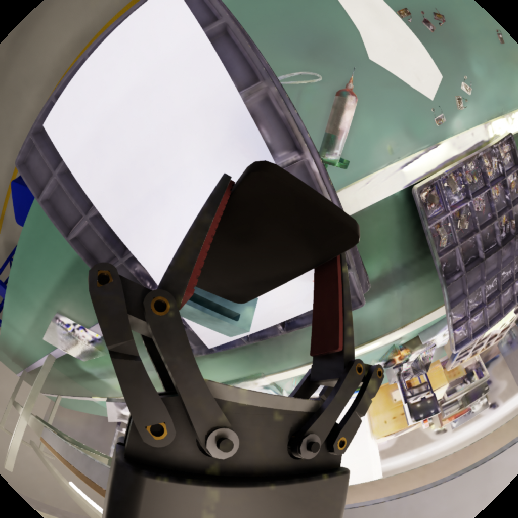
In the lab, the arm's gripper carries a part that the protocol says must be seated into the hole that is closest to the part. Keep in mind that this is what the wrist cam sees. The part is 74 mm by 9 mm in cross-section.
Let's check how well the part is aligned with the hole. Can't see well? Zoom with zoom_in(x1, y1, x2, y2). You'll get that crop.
zoom_in(90, 120, 320, 350)
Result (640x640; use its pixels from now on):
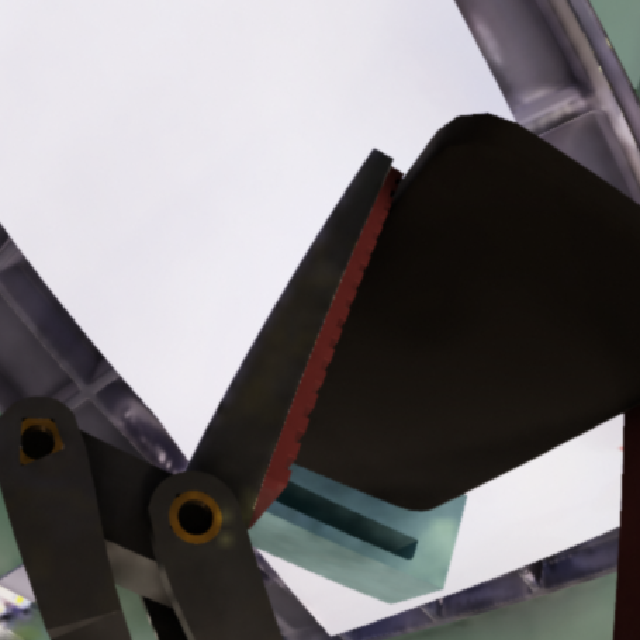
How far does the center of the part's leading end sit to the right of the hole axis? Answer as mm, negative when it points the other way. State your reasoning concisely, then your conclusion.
Leading end at x=334, y=470, hole at x=331, y=513
Gap along the axis ≈ 18.9 mm
Pushed straight in, it lands at x=318, y=484
Its miss has a component of 15.4 px left
Scale that way ≈ 2.48 px/mm
Offset = 15.4 / 2.48 = 6.2 mm
So: -6.2
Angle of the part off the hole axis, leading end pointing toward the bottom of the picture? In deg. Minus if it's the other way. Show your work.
Leading end at x=334, y=470
50 mm back along its center line: x=389, y=424
If it were straight, that would be at x=390, y=420
The difference has a component of 4.0 px toward the bottom of the picture
At about 3.07 px/mm, that's 4.0 / 3.07 = 1.3 mm
Its rear end leans asin(1.3 / 50) = 1° that way, so its leading end points toward the top of the picture
So: -1
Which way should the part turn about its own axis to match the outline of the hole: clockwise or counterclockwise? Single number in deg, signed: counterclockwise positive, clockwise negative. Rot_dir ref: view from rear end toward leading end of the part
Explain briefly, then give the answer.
Across its leading end, its midline runs from x=253, y=435 to x=412, y=502
Matched to the hole, that would run from x=255, y=430 to x=410, y=506
So it's rolled about 3° counterclockwise
So: -3
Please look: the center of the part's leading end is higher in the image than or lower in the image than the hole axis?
Higher
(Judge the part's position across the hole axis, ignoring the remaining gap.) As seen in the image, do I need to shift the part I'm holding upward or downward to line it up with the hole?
downward
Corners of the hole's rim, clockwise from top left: x=248, y=461, x=418, y=540, x=412, y=561, x=239, y=483
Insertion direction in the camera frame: [-0.50, 0.40, 0.76]
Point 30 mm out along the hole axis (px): x=359, y=493
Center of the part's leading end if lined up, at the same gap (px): x=348, y=501
